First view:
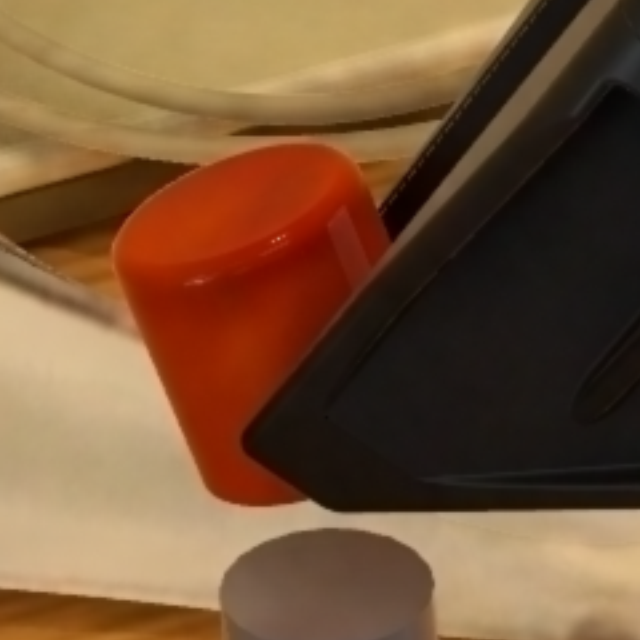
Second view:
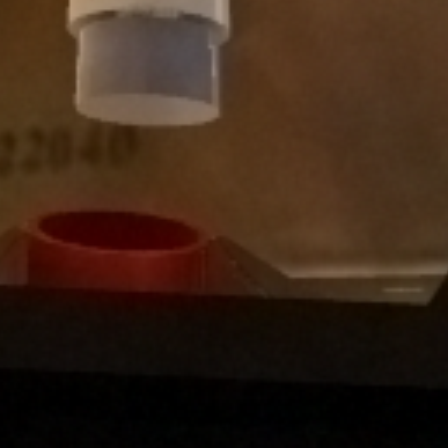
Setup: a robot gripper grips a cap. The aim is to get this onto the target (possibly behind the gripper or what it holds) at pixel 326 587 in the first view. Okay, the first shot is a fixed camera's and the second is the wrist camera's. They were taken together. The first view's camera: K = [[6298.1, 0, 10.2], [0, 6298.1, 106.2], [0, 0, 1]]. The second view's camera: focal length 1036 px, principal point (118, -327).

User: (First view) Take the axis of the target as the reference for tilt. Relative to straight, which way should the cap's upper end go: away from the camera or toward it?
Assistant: Its upper end should go toward the camera.

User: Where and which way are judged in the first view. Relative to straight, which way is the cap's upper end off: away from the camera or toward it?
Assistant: Its upper end is off away from the camera.

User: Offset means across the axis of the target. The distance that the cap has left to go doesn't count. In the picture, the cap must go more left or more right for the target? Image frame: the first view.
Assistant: More left

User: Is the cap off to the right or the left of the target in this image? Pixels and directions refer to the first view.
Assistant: The right

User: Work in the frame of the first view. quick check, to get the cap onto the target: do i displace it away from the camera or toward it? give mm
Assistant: toward the camera, 3 mm

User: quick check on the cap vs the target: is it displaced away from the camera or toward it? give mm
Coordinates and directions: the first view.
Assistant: away from the camera, 3 mm

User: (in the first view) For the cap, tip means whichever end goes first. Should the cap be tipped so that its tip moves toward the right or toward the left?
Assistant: Its tip should move toward the left.

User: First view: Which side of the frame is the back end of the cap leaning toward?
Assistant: Left
